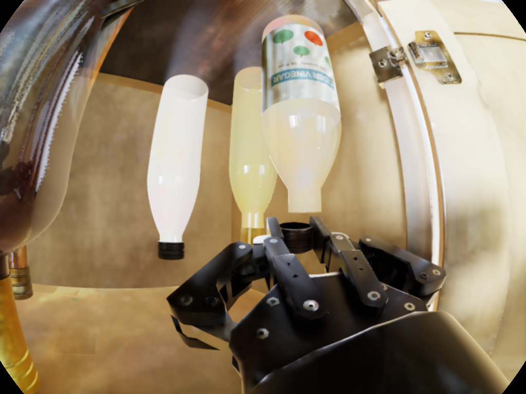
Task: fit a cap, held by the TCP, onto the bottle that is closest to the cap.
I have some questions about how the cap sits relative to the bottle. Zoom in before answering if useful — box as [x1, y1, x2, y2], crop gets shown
[240, 170, 340, 270]
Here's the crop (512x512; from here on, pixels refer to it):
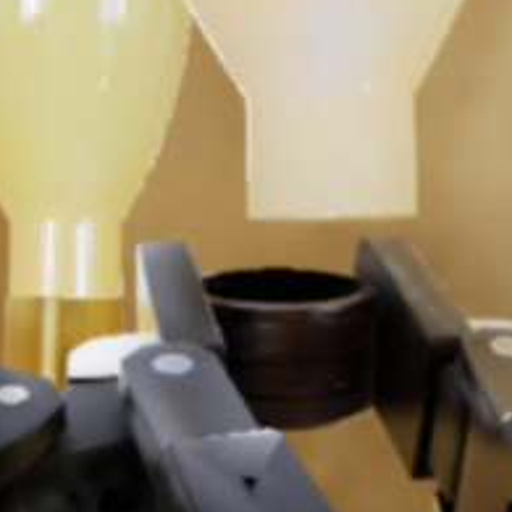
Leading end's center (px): (279, 285)
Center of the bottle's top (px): (332, 216)
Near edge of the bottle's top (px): (334, 210)
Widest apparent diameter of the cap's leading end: 199 px
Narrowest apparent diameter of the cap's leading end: 42 px
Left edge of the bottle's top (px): (246, 218)
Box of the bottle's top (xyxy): [249, 210, 417, 221]
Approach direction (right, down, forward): [0.00, -0.99, 0.13]
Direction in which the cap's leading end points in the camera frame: [-0.01, -1.00, -0.08]
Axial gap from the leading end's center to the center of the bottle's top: 10 mm
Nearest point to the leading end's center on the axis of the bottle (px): (333, 284)
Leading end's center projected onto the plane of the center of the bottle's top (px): (278, 218)
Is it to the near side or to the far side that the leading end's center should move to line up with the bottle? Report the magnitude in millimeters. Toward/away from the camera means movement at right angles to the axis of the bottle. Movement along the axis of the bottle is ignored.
Can't tell exactly from this view: somewhere between 12 mm to the near side and 12 mm to the far side. I'd look again from closer, or from another side.
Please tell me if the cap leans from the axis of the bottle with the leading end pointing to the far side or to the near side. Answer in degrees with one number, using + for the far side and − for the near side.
-12
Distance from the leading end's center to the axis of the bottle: 8 mm
